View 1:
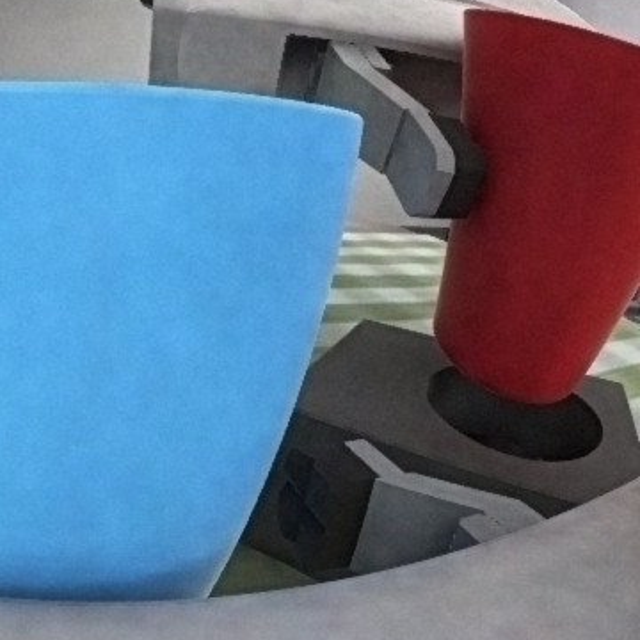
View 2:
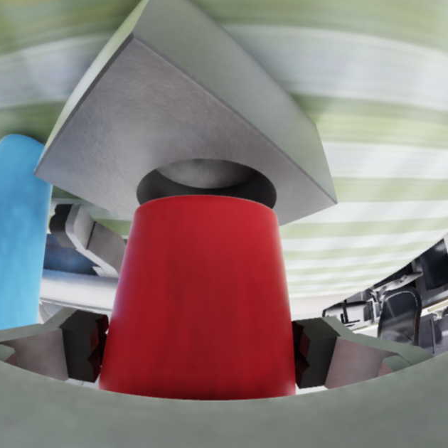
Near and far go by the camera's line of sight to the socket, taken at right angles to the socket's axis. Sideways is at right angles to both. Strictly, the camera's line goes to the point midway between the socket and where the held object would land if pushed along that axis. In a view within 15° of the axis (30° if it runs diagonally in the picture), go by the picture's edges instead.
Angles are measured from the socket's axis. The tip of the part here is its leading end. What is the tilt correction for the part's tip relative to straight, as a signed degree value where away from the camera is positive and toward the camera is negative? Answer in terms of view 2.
+12.8°

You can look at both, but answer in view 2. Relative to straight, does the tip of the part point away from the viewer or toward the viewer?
toward

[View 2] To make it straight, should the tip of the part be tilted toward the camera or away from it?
The tip should be tilted 12.8° away from the camera.

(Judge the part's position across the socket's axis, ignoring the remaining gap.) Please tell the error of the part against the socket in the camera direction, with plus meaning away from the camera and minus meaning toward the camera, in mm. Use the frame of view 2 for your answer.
-10.6 mm
